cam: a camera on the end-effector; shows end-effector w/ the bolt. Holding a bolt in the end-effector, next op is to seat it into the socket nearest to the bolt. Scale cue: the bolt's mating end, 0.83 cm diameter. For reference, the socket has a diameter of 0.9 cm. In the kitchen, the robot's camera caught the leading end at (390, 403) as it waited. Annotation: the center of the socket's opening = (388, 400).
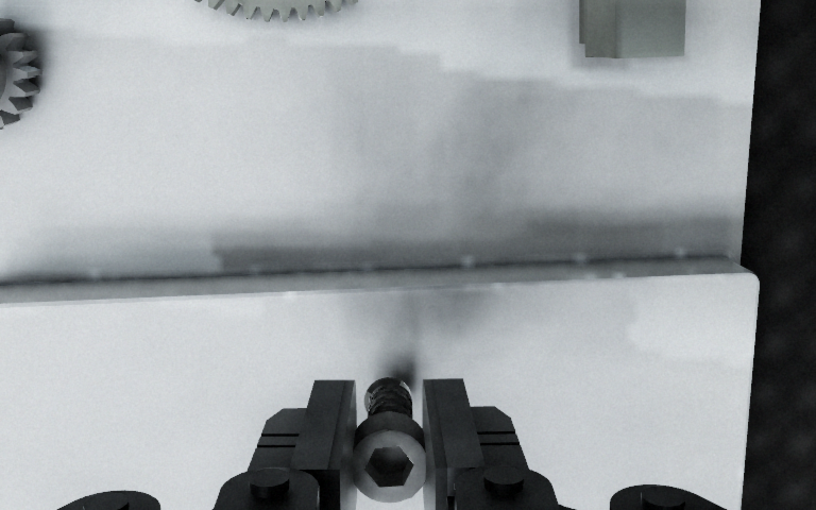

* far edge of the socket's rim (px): (394, 420)
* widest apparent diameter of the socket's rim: 47 px
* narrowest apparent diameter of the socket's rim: 43 px
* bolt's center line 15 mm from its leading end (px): (389, 434)
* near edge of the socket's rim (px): (382, 378)
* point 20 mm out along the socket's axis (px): (400, 444)
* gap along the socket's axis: 3 mm
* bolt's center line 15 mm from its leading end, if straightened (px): (399, 435)

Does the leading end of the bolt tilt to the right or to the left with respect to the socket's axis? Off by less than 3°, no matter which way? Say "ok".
right

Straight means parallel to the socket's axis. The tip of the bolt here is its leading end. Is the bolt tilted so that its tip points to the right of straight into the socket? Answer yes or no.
yes

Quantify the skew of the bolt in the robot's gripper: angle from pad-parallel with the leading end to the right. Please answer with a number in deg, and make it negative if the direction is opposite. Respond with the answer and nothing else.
0

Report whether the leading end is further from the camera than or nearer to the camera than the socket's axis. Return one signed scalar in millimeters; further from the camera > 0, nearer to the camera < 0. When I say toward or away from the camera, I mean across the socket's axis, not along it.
0

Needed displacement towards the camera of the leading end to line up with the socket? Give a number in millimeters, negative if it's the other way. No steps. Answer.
0

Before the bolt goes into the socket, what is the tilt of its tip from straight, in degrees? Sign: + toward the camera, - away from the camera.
-3°

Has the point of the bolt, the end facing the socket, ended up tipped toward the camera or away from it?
Away from it
